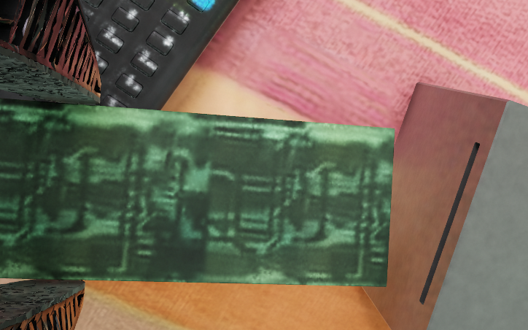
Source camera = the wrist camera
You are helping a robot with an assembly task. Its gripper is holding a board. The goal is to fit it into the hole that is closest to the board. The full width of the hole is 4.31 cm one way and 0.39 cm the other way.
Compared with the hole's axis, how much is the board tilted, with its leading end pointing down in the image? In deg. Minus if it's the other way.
-14
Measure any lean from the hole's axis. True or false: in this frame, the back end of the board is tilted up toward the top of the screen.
False
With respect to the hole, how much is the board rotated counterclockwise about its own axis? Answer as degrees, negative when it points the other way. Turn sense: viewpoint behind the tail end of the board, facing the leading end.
10
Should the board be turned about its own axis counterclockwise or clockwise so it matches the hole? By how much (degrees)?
clockwise, 10°
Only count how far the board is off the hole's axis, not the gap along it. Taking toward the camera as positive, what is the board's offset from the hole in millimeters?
-6 mm
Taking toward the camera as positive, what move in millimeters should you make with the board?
6 mm
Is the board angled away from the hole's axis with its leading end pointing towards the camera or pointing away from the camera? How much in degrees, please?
away, 2°
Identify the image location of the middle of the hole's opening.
[449, 223]
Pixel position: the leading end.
[390, 206]
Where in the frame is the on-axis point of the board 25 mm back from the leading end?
[294, 202]
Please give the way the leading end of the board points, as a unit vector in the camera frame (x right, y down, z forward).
[0.96, 0.07, 0.27]
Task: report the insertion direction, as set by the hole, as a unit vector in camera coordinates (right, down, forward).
[0.92, 0.32, 0.23]
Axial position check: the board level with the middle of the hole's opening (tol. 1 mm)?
no
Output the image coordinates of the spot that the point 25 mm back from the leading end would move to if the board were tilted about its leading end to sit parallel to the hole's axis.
[298, 177]
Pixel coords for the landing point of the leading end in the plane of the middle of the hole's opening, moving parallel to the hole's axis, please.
[440, 222]
